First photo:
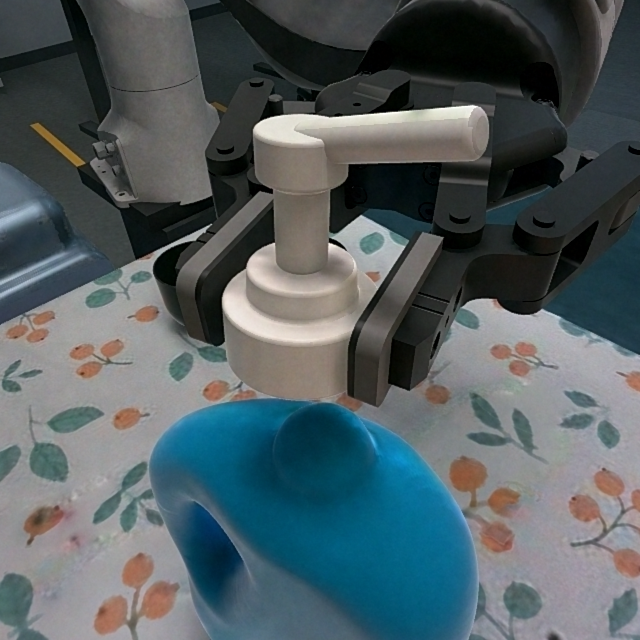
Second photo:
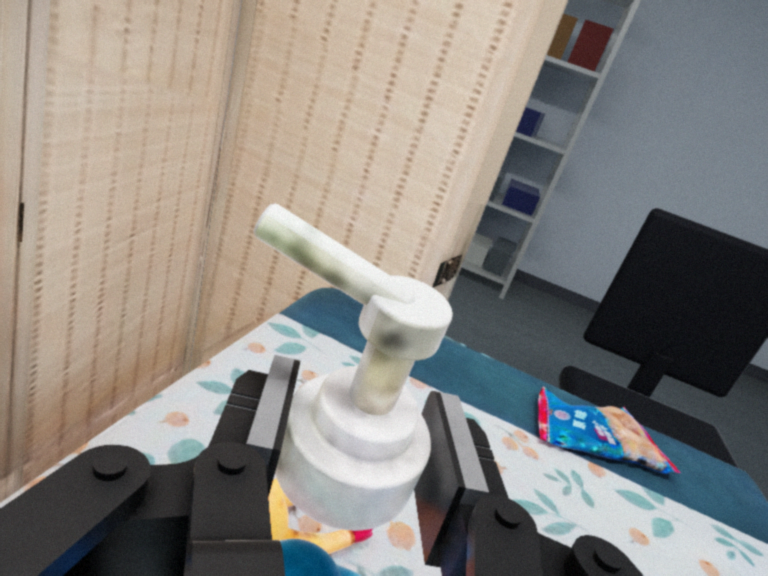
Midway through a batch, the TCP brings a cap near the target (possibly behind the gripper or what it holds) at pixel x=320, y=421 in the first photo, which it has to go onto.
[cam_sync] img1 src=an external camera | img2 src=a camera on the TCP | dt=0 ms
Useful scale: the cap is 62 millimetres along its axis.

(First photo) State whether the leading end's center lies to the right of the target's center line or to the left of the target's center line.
Left
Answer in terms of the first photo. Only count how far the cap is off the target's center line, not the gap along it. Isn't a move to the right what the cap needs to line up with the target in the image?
Yes
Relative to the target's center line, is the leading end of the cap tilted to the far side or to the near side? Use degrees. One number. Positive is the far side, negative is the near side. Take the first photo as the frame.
-6
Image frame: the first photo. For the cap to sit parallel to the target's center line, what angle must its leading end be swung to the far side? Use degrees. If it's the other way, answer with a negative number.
6
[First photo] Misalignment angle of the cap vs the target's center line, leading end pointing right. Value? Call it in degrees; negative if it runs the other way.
-4
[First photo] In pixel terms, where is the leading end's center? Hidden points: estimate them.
[302, 350]
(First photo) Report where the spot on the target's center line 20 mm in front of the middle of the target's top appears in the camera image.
[317, 374]
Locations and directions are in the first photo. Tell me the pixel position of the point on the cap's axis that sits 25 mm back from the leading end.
[301, 259]
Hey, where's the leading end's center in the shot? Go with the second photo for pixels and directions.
[343, 467]
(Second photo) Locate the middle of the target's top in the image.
[304, 561]
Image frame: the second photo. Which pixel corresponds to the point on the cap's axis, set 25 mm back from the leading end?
[372, 396]
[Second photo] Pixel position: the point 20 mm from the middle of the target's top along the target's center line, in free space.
[324, 508]
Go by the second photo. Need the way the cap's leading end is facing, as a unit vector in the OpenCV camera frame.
[-0.31, 0.82, 0.49]
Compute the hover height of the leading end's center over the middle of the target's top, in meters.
0.0314 m
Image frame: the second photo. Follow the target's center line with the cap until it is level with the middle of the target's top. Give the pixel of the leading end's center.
[311, 551]
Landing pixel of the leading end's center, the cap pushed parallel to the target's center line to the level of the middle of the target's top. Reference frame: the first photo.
[309, 429]
